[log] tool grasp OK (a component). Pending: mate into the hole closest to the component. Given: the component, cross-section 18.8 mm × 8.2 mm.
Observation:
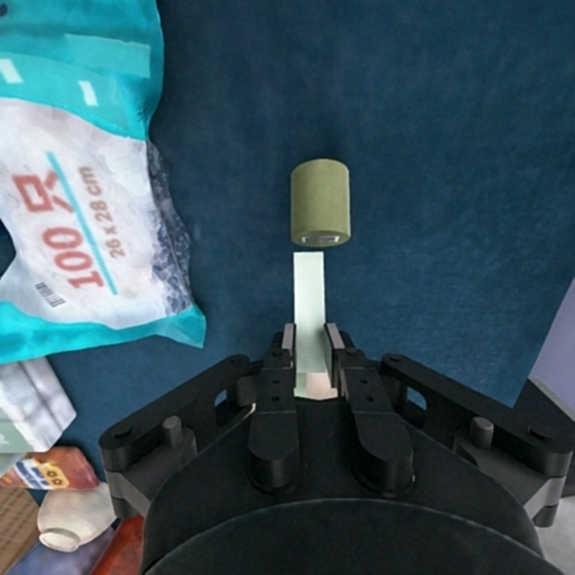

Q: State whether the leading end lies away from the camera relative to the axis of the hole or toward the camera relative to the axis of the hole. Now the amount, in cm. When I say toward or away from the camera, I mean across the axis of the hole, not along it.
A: Unclear from this view: probably between 0.4 cm toward and 0.6 cm away. I'd look again from closer, or from another side.
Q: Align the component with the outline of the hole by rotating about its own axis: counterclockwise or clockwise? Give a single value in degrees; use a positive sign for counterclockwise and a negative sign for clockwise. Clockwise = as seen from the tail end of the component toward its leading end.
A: 3
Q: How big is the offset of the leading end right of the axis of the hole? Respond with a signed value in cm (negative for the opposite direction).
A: -0.8
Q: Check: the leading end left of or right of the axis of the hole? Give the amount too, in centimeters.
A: left, 0.8 cm
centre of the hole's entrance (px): (320, 239)
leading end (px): (308, 253)
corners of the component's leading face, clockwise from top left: (294, 252), (323, 251), (321, 254), (294, 255)
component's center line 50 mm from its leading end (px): (309, 329)
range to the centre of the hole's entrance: 17.9 cm
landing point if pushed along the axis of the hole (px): (308, 238)
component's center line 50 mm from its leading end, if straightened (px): (308, 329)
